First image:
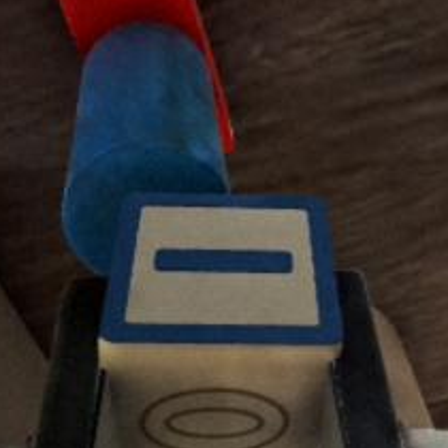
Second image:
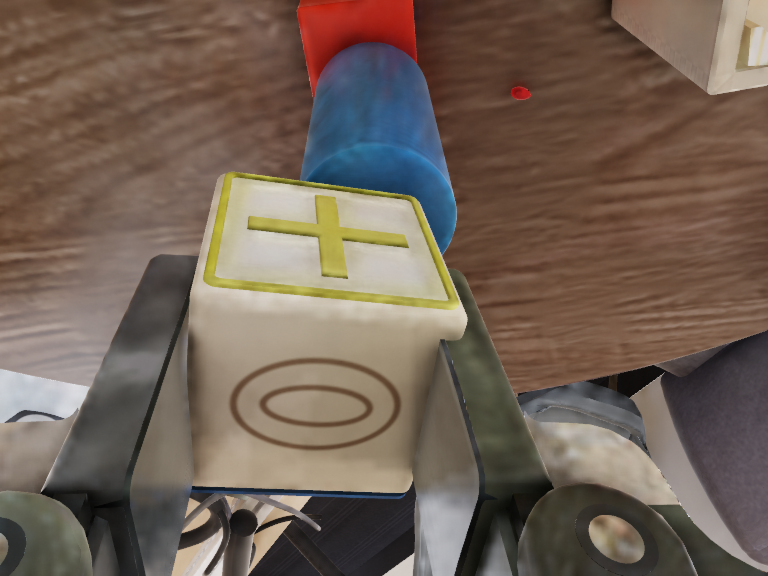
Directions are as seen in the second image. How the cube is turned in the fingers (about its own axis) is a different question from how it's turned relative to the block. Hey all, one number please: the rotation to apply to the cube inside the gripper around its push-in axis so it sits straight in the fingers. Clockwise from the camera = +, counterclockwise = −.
-5°
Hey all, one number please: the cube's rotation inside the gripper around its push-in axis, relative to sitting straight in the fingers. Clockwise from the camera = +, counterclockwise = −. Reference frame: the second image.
5°
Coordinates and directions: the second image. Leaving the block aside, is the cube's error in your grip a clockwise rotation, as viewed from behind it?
Yes
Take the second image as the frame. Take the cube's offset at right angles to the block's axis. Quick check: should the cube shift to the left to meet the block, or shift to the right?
It should shift to the right.
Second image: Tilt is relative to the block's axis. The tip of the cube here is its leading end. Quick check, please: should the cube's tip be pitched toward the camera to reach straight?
Yes
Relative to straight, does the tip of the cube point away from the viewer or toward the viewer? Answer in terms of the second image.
away
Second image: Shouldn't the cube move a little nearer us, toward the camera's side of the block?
No
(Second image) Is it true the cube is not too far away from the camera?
Yes
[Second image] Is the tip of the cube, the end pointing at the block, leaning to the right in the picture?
No
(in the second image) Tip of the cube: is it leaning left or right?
Left.
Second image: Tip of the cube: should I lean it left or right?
Right.
